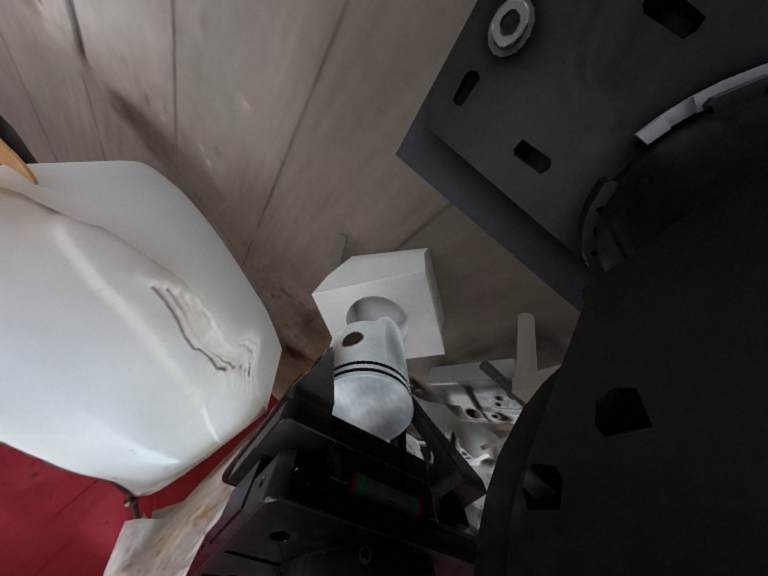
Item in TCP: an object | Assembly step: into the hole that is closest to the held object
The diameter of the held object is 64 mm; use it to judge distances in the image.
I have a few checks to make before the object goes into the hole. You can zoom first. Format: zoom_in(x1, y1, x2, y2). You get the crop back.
zoom_in(260, 270, 480, 490)
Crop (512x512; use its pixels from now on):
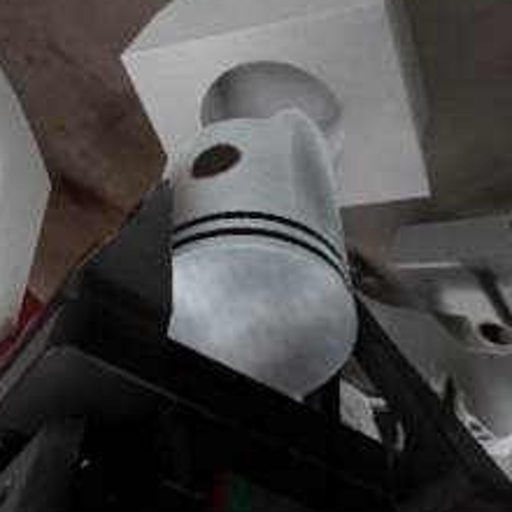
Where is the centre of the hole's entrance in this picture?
[271, 124]
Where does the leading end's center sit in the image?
[250, 165]
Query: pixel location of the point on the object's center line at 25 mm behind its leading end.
[247, 208]
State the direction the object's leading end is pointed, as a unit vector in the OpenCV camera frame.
[-0.03, -0.41, 0.91]
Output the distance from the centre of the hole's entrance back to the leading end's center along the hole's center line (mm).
37.3
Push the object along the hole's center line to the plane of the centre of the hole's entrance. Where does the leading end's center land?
[266, 112]
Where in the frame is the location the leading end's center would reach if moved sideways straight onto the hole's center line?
[257, 179]
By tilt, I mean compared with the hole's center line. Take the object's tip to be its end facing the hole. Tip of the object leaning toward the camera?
No
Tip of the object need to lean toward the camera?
Yes
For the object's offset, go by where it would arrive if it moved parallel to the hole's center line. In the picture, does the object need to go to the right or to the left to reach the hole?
It needs to go to the right.
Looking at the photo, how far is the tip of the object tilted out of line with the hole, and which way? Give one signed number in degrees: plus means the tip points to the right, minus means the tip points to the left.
-8°
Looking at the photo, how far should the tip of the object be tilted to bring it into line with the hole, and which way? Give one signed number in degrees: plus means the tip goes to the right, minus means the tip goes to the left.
8°
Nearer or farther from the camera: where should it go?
farther
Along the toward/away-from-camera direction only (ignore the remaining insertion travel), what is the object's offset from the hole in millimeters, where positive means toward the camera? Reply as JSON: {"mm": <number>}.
{"mm": 6.1}
